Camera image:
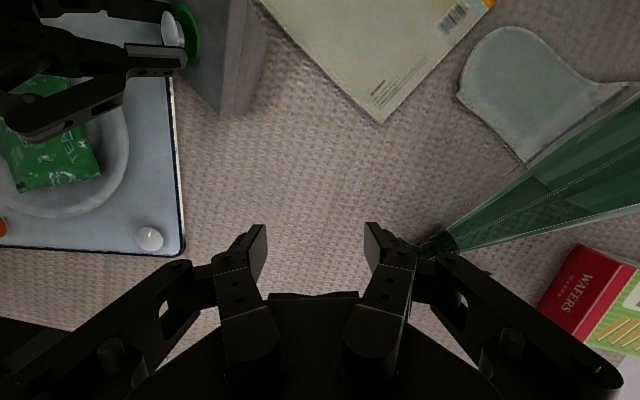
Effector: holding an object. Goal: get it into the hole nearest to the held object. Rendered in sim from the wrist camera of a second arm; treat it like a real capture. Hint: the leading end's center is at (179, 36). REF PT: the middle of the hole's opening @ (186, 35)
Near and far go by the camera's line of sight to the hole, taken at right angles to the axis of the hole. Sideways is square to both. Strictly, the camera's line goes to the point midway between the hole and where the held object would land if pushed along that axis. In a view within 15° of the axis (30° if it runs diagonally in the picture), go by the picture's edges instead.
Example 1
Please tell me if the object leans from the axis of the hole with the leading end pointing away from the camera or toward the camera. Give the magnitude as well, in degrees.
toward, 7°
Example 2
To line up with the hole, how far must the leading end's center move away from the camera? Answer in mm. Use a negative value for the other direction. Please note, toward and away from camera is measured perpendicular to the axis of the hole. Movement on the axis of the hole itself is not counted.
-2.3
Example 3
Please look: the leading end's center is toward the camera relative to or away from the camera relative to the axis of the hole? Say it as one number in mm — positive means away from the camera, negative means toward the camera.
2.3
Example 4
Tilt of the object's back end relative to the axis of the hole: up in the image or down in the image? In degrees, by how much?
up, 4°
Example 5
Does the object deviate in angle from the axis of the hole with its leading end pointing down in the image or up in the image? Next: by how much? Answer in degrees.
down, 4°
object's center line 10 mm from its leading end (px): (164, 34)
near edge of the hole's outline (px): (196, 35)
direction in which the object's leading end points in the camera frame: [0.72, -0.28, 0.63]
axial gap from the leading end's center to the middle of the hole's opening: 4.4 mm
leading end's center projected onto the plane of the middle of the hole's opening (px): (185, 36)
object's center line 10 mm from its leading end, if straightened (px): (165, 35)
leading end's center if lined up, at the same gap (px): (180, 34)
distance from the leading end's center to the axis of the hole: 2.5 mm
